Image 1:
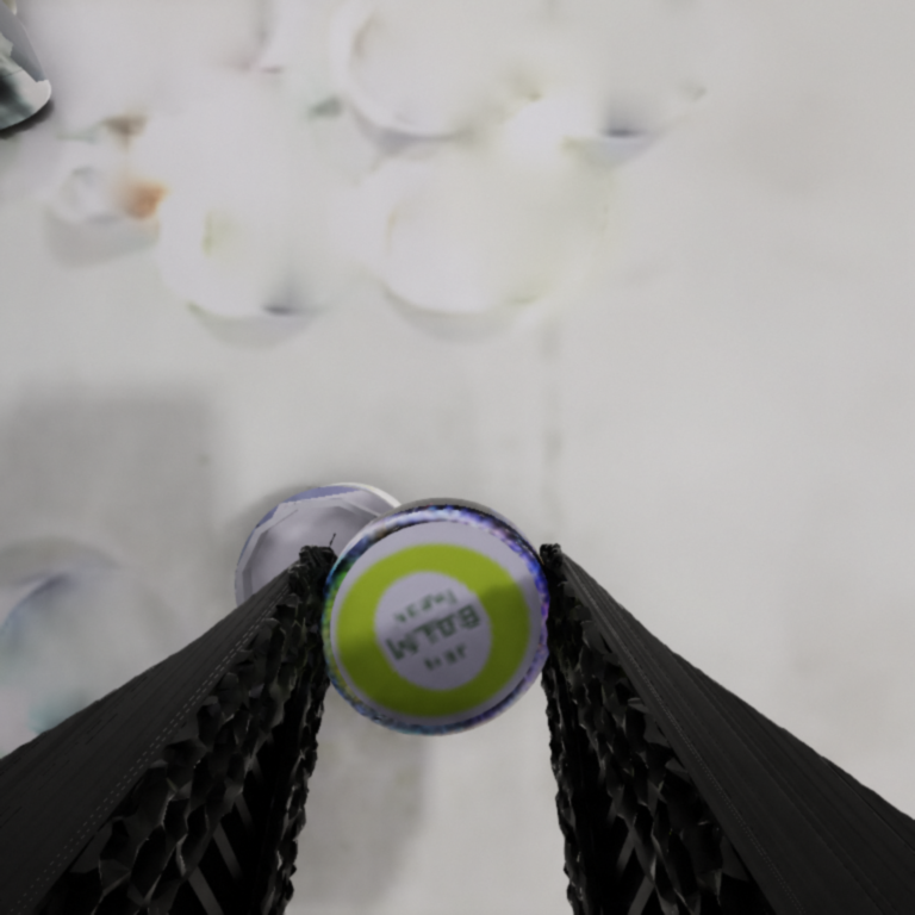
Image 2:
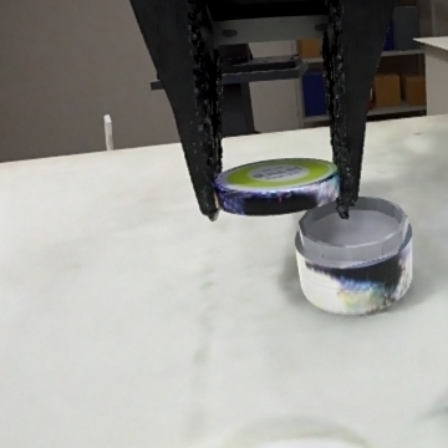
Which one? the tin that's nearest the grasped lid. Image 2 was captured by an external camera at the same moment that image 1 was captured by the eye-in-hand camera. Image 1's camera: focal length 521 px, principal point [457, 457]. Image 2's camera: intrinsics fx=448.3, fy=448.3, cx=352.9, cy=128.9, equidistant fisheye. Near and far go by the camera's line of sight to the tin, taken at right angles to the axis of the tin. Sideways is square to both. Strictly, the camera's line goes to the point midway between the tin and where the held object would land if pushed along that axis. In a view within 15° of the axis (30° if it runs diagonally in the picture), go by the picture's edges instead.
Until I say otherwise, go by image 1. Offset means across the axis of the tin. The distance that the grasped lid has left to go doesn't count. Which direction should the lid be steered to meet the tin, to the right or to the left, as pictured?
It should be steered to the left.

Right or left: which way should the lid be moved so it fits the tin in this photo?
left

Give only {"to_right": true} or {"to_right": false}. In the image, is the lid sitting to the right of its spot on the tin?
{"to_right": true}

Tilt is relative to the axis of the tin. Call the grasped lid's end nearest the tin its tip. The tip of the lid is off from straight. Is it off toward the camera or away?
toward

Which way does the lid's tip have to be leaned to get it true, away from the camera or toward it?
Away
